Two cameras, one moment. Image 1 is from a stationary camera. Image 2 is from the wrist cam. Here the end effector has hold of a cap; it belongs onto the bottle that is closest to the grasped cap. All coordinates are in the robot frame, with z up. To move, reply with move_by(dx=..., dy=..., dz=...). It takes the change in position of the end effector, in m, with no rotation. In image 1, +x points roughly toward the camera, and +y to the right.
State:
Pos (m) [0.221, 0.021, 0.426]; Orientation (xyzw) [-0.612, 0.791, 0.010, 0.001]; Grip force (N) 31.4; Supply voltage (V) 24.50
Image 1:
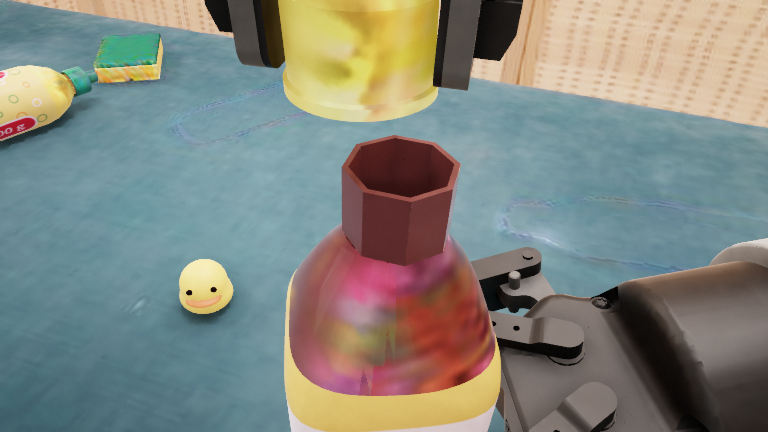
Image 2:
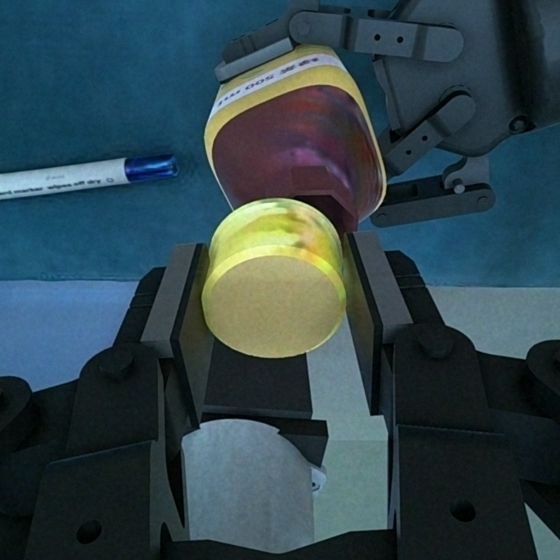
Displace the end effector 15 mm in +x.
move_by(dx=0.015, dy=0.000, dz=0.000)
